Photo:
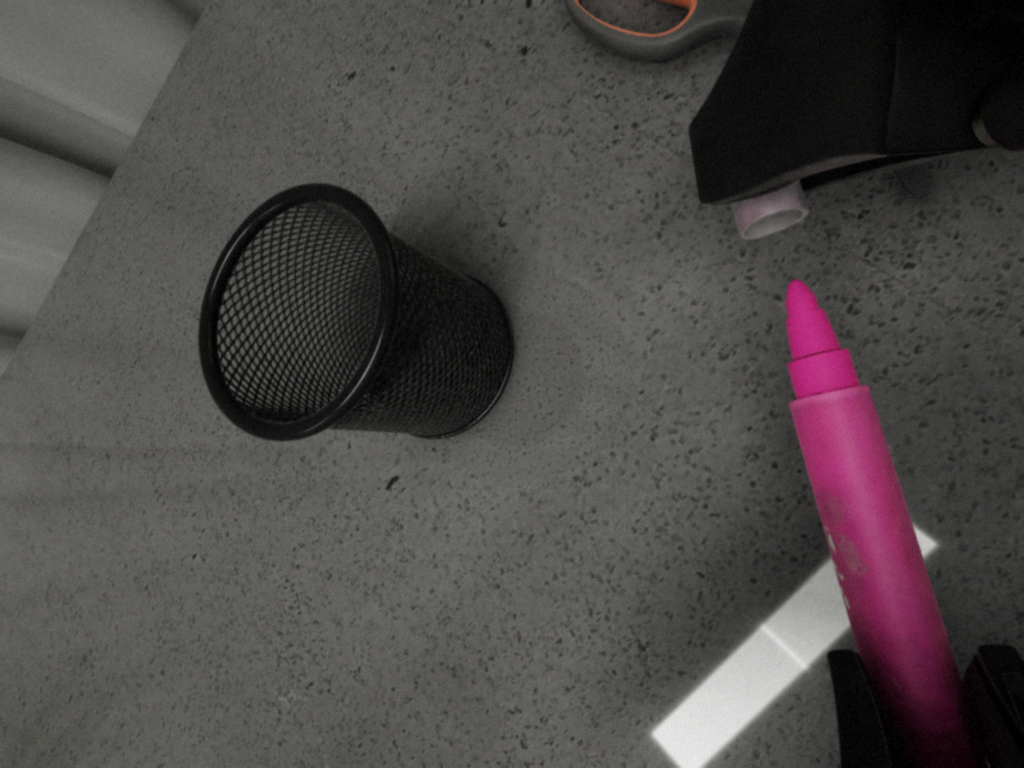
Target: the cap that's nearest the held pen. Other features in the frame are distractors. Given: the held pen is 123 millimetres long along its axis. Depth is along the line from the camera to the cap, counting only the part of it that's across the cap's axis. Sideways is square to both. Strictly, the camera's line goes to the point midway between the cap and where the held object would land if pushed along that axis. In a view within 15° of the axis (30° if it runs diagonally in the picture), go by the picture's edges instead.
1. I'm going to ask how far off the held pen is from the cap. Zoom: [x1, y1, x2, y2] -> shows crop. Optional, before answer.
[640, 120, 970, 450]
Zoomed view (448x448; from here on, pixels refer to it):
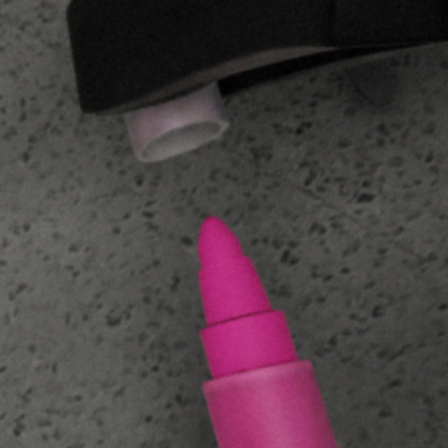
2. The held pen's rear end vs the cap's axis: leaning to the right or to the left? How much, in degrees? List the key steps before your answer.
Leading end at (209, 217)
30 mm back along its center line: (264, 403)
If it were straight, that would be at (266, 402)
The difference has a component of 1.5 px to the left
At about 7.59 px/mm, that's 1.5 / 7.59 = 0.2 mm
Its rear end leans asin(0.2 / 30) = 0° that way
Answer: 0°
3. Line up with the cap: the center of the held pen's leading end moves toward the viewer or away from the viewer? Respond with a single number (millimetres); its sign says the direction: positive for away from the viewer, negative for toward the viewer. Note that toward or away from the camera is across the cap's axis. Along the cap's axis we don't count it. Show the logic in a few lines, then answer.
Leading end at (209, 217), cap at (180, 141)
Gap along the axis ≈ 16.1 mm
Pushed straight in, it lands at (180, 124)
Its miss has a component of 15.8 px toward the viewer
Scale that way ≈ 1.95 px/mm
Offset = 15.8 / 1.95 = 8.1 mm
Answer: 8.1
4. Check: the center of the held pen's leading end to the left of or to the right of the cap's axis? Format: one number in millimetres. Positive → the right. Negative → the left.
0.8
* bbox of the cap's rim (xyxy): [141, 122, 219, 158]
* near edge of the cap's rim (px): (176, 129)
